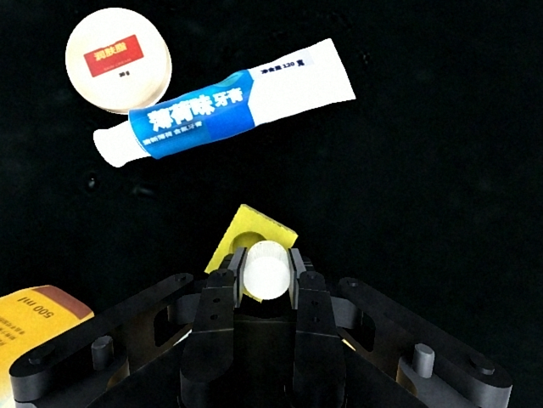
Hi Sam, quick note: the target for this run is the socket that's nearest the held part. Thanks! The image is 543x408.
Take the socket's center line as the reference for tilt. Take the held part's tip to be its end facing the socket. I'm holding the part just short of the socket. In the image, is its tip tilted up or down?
Up
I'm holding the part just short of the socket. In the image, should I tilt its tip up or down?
Down
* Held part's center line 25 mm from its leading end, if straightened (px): [266, 270]
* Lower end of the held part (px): [267, 259]
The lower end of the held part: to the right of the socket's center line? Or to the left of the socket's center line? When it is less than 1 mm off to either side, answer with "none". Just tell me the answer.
Right
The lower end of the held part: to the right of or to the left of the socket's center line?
Right
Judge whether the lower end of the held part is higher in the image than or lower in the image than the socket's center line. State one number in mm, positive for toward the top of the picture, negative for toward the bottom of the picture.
-3.7
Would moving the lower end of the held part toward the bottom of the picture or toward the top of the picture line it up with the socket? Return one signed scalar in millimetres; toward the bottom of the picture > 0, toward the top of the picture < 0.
-3.7
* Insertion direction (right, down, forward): [0.00, -0.02, 1.00]
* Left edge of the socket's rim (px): [228, 252]
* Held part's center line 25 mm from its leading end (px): [266, 279]
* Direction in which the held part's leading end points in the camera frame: [-0.01, -0.23, 0.97]
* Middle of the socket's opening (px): [249, 252]
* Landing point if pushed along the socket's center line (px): [267, 257]
